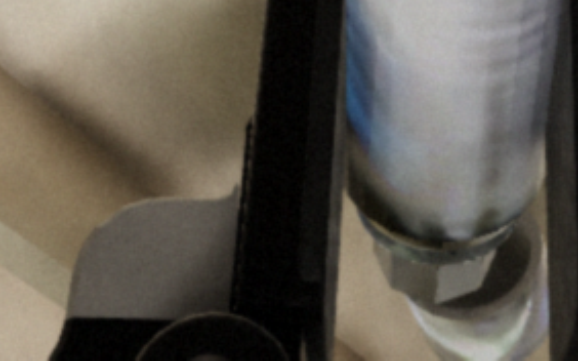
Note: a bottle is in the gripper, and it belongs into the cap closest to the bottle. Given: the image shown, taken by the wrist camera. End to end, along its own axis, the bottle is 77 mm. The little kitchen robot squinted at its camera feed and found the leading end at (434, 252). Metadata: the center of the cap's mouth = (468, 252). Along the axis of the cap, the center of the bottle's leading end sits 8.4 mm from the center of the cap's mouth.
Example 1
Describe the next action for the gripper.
Swing the bottle's tail end 14.8 degrees to the left, pivoting on its leading end. Shift the bottle 4 mm to the right and 4 mm away from the viewer. Then guide it straight in.
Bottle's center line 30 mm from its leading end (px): (446, 65)
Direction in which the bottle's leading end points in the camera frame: [-0.05, 0.74, 0.67]
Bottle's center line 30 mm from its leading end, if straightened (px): (367, 84)
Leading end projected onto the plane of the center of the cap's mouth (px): (449, 291)
